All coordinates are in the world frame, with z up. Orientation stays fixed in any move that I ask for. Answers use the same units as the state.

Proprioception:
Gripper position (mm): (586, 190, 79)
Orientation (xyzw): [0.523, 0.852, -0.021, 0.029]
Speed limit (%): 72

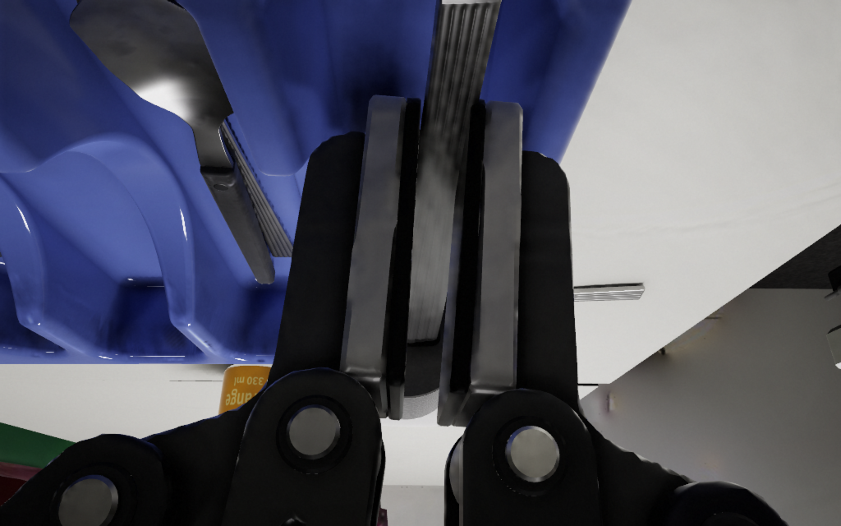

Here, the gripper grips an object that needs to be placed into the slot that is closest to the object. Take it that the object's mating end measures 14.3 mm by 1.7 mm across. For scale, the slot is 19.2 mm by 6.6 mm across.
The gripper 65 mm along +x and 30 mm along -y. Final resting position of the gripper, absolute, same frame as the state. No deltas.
(651, 160, 79)
